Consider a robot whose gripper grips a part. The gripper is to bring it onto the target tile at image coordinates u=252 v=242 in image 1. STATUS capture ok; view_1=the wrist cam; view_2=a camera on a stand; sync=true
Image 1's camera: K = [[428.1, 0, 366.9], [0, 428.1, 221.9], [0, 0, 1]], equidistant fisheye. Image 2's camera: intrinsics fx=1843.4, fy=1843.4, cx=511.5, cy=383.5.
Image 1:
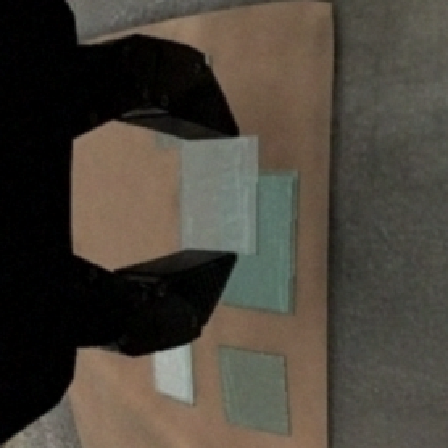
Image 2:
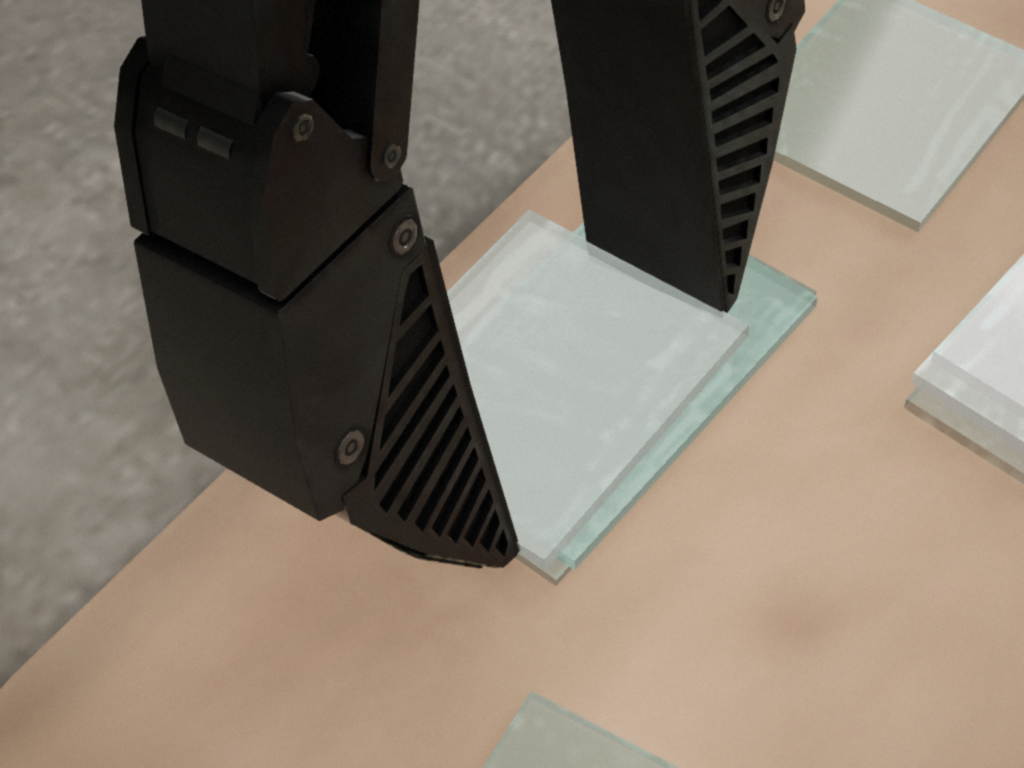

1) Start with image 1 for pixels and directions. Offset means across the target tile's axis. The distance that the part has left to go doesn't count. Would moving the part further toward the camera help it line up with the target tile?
Yes

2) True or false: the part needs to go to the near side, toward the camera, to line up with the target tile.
True

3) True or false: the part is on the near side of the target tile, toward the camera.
False

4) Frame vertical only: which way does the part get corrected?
Toward the bottom

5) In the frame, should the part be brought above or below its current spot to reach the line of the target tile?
Below

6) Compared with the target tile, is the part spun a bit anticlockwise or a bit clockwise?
anticlockwise

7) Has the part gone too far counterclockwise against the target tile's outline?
Yes

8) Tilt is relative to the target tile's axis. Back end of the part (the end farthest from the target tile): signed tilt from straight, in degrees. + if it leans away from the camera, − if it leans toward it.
-3°
